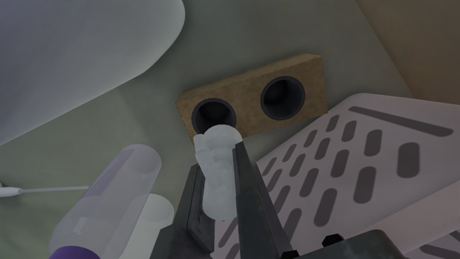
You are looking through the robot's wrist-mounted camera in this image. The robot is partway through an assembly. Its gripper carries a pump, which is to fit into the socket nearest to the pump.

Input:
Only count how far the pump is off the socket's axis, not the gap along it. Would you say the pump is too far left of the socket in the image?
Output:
No
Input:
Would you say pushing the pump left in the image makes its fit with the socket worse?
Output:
No
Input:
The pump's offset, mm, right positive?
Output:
5 mm
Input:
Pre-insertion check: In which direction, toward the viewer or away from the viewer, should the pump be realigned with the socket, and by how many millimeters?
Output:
Toward the viewer, 6 mm
